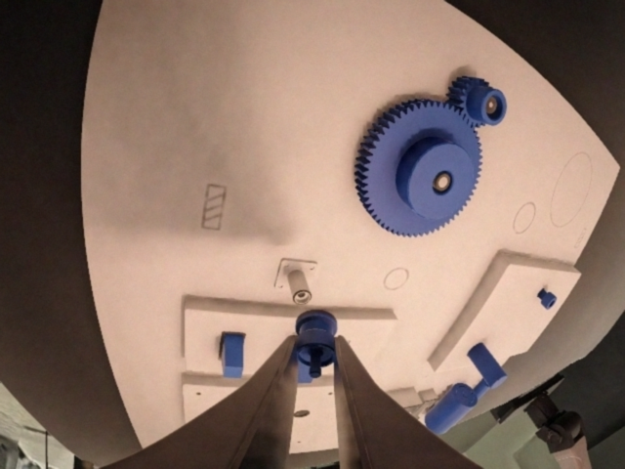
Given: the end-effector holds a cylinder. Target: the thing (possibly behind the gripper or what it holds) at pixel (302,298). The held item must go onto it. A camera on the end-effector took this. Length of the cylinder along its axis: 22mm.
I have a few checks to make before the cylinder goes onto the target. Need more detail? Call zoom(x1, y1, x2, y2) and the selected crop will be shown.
zoom(210, 220, 400, 410)
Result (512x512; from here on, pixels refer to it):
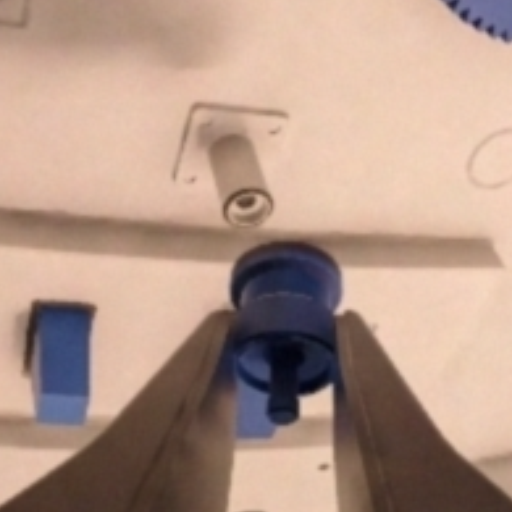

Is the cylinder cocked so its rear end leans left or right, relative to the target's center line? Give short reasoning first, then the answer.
Leading end at (286, 277)
20 mm back along its center line: (283, 401)
If it were straight, that would be at (327, 399)
The difference has a component of 43.0 px left
At about 8.78 px/mm, that's 43.0 / 8.78 = 4.9 mm
Its rear end leans asin(4.9 / 20) = 14° that way, so its leading end points right
So: left

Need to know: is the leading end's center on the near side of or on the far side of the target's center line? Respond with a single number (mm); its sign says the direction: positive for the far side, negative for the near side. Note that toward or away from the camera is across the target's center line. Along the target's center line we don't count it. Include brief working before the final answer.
Leading end at (286, 277), target at (248, 210)
Gap along the axis ≈ 24.7 mm
Pushed straight on, it lands at (248, 163)
Its miss has a component of 44.8 px to the near side
Scale that way ≈ 4.71 px/mm
Offset = 44.8 / 4.71 = 9.5 mm
So: -9.5

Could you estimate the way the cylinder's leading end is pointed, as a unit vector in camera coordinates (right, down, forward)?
[0.03, -0.49, 0.87]

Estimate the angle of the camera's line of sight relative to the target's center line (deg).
43 deg

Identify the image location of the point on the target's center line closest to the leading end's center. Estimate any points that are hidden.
(284, 324)
